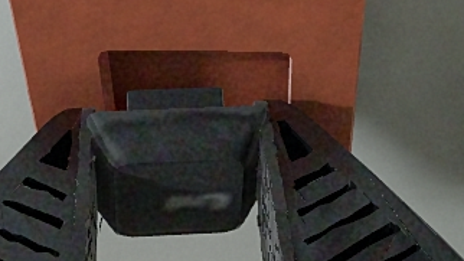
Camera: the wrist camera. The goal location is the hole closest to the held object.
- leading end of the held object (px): (174, 116)
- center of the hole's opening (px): (197, 107)
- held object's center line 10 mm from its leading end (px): (178, 197)
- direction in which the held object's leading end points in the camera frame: [-0.09, -0.72, 0.68]
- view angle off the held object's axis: 54.6°
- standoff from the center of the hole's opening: 1.4 mm
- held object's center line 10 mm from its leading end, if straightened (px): (169, 198)
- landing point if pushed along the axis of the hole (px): (175, 105)
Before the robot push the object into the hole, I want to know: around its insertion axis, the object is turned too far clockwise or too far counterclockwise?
Too far clockwise
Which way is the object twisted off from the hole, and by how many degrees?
Clockwise, 2.8°
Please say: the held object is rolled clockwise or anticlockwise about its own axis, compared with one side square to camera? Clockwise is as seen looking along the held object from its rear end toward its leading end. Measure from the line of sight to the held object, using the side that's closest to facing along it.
clockwise
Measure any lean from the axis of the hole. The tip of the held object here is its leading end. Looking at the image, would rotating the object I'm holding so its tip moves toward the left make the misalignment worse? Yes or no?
Yes
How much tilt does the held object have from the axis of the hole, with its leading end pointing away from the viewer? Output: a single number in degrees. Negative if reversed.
1.0
